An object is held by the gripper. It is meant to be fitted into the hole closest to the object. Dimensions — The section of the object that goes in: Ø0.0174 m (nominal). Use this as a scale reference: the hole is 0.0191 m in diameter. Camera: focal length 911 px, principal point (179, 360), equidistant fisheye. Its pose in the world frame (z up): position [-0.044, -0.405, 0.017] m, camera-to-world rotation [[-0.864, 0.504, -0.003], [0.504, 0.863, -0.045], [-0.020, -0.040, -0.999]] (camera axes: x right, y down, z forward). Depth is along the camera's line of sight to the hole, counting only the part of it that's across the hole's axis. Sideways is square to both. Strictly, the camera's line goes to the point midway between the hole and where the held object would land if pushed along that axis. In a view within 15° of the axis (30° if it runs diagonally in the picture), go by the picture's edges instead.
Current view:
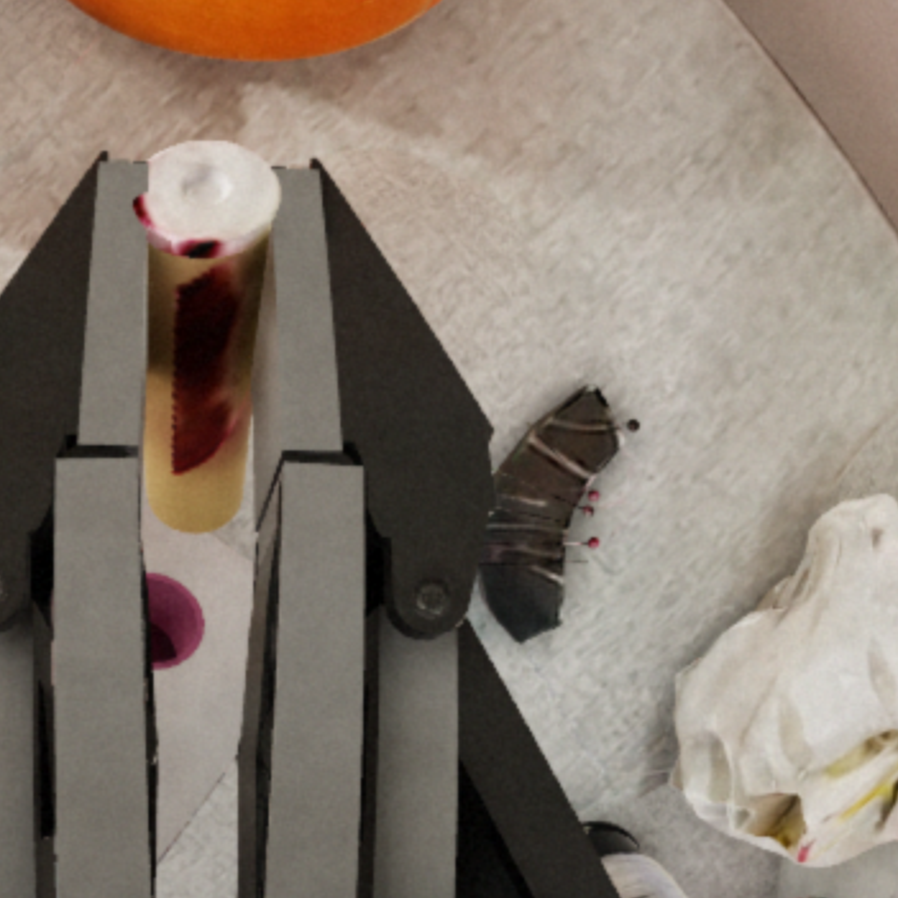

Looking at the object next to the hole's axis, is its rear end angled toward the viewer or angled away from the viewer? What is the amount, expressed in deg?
toward, 10°
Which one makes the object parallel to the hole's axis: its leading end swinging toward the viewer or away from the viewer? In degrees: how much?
toward, 10°
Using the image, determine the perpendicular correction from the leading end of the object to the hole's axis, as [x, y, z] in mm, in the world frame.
[3.0, 5.2, 5.2]
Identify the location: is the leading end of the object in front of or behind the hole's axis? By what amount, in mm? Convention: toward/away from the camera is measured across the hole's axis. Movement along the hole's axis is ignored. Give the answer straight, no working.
behind, 7.5 mm
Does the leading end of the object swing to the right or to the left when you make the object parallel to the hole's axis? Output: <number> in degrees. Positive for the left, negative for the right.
10
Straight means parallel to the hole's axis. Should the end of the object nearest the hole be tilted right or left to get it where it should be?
left
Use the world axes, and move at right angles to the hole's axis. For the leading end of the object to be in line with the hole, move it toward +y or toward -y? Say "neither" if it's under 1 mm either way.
+y
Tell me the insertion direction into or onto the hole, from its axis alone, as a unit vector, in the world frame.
[0.54, 0.43, -0.73]
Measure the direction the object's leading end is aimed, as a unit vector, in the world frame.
[0.31, 0.49, -0.82]
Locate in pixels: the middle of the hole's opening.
(151, 619)
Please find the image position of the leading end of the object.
(195, 491)
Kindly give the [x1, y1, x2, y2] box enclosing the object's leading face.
[146, 450, 243, 534]
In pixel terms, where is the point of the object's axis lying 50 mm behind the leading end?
(201, 305)
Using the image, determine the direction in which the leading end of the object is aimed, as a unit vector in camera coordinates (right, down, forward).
[0.00, 0.61, 0.79]
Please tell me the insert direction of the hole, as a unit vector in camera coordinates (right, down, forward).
[-0.24, 0.67, 0.71]
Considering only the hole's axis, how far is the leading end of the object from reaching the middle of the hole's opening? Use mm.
35.3 mm
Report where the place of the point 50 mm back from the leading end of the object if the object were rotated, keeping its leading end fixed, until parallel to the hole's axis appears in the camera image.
(284, 287)
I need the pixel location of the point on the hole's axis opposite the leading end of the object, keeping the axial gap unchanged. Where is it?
(195, 529)
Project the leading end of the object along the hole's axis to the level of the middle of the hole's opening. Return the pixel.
(152, 585)
